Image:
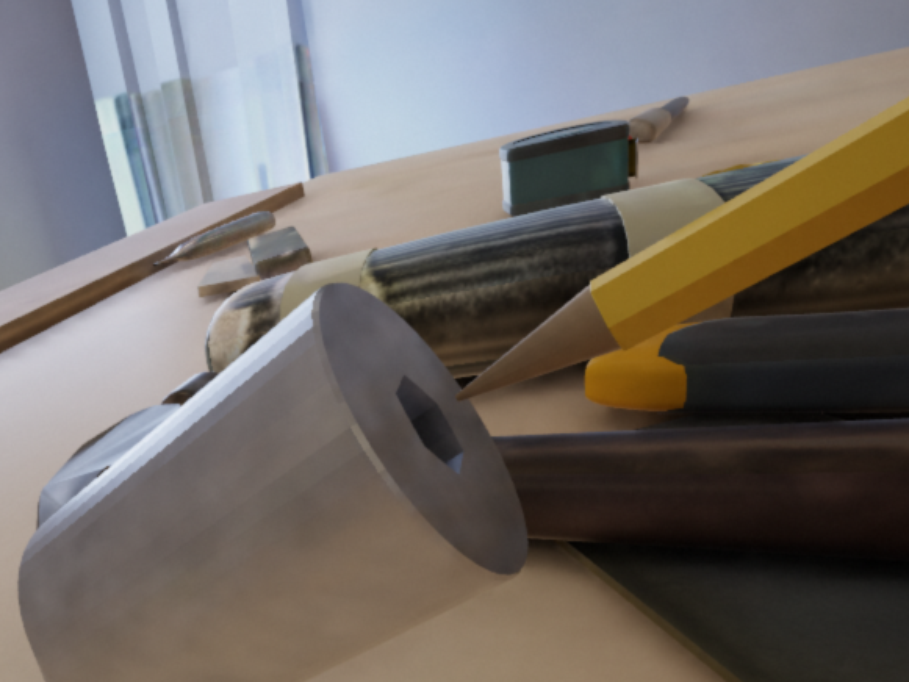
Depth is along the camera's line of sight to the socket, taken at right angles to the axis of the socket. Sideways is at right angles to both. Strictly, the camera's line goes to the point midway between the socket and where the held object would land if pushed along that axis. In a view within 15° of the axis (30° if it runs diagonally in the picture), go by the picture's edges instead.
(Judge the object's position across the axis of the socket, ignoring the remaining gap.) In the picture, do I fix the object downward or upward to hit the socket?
Fix it downward in the picture.
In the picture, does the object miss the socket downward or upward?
It misses upward in the picture.
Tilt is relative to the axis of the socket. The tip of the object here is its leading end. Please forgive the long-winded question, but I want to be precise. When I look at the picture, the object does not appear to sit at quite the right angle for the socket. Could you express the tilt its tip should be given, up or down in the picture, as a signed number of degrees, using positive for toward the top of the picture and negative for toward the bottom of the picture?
-5.0°
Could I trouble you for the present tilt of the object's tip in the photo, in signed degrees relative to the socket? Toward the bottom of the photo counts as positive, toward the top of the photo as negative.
-5.0°
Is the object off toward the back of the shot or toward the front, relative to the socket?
Toward the back
